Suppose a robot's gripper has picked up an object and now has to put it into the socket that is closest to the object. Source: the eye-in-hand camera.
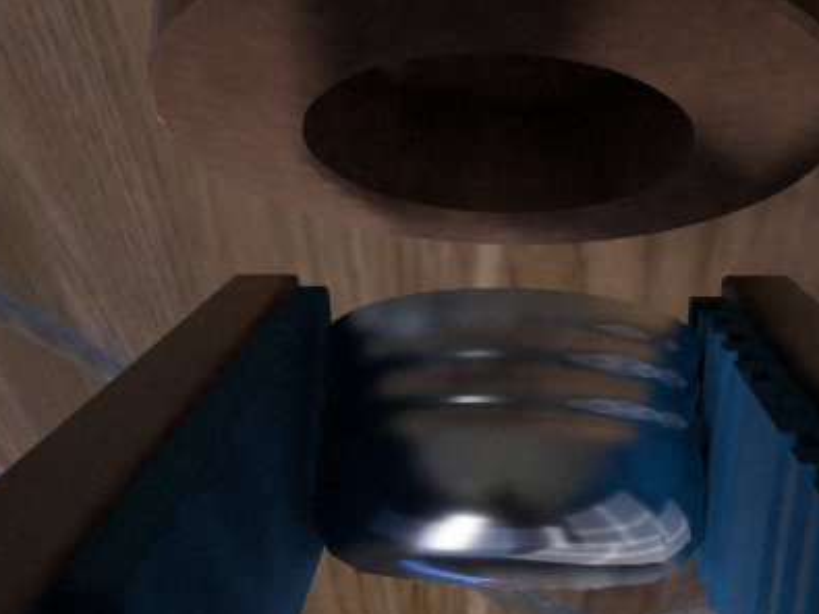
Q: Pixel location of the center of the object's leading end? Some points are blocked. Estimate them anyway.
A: (511, 352)
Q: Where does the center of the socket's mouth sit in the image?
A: (497, 150)
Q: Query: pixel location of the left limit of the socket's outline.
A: (305, 145)
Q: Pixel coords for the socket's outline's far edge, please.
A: (496, 212)
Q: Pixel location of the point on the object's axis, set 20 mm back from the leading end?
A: (505, 575)
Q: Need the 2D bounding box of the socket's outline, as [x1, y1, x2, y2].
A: [301, 52, 694, 213]
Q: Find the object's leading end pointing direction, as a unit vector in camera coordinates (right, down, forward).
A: [0.04, -0.97, 0.23]
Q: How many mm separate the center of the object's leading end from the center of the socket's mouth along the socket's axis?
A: 18.4 mm
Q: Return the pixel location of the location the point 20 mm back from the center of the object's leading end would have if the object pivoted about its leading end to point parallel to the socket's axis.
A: (503, 574)
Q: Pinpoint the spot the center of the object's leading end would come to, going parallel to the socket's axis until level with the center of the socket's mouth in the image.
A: (517, 159)
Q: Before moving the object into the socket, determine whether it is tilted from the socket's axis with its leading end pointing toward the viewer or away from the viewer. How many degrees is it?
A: Away, 6.4°
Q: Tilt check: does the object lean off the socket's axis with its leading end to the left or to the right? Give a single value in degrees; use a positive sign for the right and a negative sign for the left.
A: -0.3
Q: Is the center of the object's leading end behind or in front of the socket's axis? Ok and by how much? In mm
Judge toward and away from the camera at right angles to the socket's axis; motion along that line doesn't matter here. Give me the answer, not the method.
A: Behind, 2.0 mm
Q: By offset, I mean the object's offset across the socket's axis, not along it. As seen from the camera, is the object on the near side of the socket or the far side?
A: far
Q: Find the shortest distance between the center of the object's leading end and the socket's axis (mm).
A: 2.8 mm
